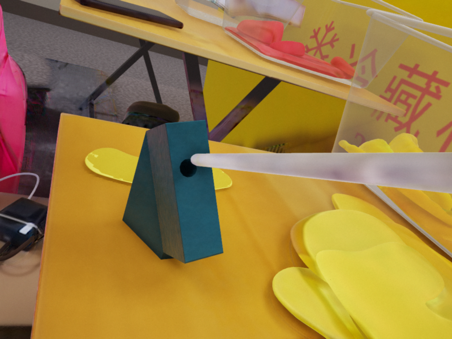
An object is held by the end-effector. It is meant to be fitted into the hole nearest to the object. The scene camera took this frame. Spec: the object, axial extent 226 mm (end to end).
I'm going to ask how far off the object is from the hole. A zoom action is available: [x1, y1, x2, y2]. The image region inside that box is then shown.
[150, 100, 250, 200]
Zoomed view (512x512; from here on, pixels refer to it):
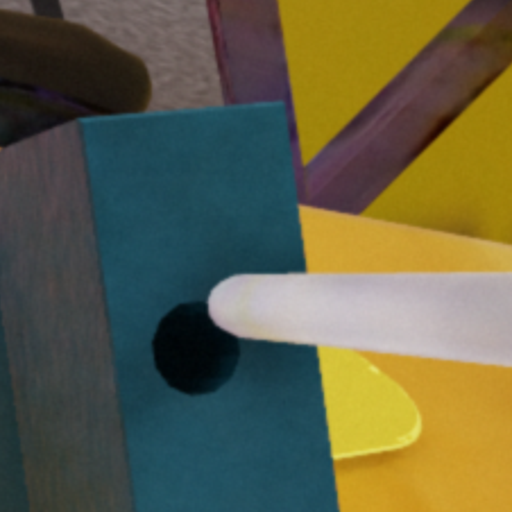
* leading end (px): (225, 304)
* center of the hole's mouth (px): (196, 348)
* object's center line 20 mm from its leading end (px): (347, 310)
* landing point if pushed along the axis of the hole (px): (222, 304)
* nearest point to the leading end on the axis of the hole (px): (199, 348)

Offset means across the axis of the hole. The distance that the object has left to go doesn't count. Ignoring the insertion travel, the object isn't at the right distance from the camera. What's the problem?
It's too far from the camera.

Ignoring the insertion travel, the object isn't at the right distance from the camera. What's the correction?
Bring it closer to the camera.

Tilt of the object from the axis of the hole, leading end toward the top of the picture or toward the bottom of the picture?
up

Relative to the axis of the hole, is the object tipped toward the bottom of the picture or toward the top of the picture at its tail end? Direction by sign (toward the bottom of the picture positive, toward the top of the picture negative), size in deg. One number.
4.1

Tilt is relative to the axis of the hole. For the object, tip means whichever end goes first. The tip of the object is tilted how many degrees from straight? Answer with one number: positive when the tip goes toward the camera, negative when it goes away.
+2.0°

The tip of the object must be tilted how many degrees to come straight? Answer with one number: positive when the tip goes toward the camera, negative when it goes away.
-2.0°

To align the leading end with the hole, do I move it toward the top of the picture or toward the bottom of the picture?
down

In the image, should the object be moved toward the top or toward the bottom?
Bottom
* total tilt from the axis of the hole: 4.6°
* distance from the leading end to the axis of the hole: 4.2 mm
